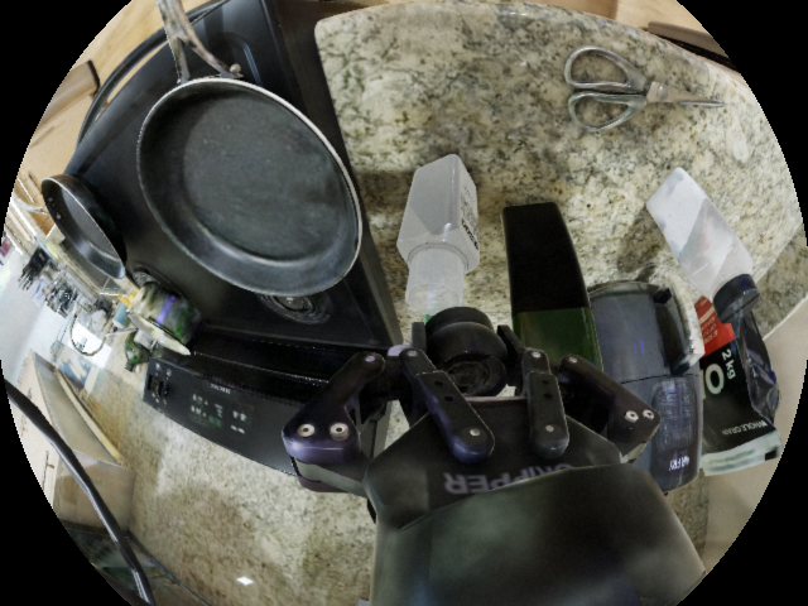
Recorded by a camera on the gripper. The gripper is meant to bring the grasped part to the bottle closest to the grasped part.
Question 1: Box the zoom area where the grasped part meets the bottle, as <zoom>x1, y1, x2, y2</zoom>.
<zoom>370, 230, 560, 420</zoom>
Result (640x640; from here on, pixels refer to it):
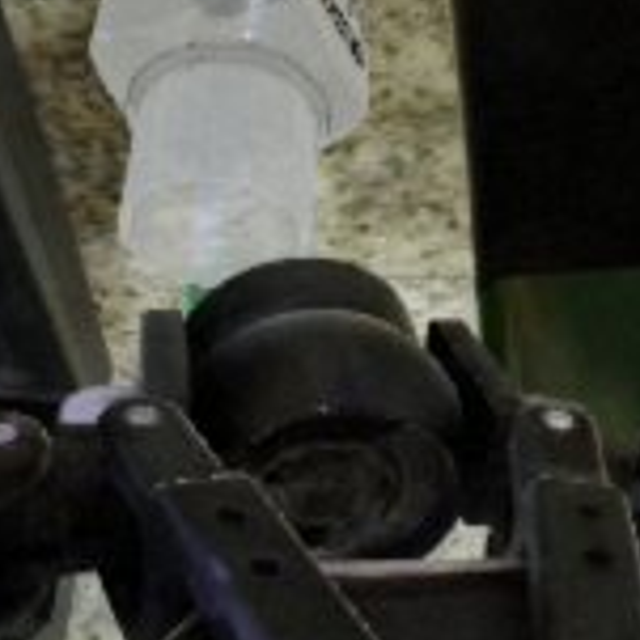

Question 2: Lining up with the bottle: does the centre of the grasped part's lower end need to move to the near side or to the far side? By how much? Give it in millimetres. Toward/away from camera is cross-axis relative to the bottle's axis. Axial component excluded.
Far side, 3.5 mm

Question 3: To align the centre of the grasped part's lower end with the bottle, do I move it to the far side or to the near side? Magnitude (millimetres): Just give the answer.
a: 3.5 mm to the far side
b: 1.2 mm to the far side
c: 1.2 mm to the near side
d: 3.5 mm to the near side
a

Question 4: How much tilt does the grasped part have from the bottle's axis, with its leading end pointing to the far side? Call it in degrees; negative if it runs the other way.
+23

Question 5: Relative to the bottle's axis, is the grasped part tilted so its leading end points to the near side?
No

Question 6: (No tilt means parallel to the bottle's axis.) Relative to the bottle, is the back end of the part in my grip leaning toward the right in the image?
Yes

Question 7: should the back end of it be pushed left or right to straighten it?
left

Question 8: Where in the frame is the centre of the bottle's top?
[213, 236]

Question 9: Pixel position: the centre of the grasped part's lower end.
[294, 359]

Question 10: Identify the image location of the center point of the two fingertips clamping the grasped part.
[302, 353]

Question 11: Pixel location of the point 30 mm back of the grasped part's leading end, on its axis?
[318, 473]

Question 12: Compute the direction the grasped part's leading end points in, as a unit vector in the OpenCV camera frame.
[0.01, -0.54, 0.84]

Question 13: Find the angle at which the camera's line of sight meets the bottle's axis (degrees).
55°

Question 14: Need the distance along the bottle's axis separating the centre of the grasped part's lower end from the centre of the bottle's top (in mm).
29.2 mm

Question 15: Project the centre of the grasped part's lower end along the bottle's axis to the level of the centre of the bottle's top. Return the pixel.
[301, 234]
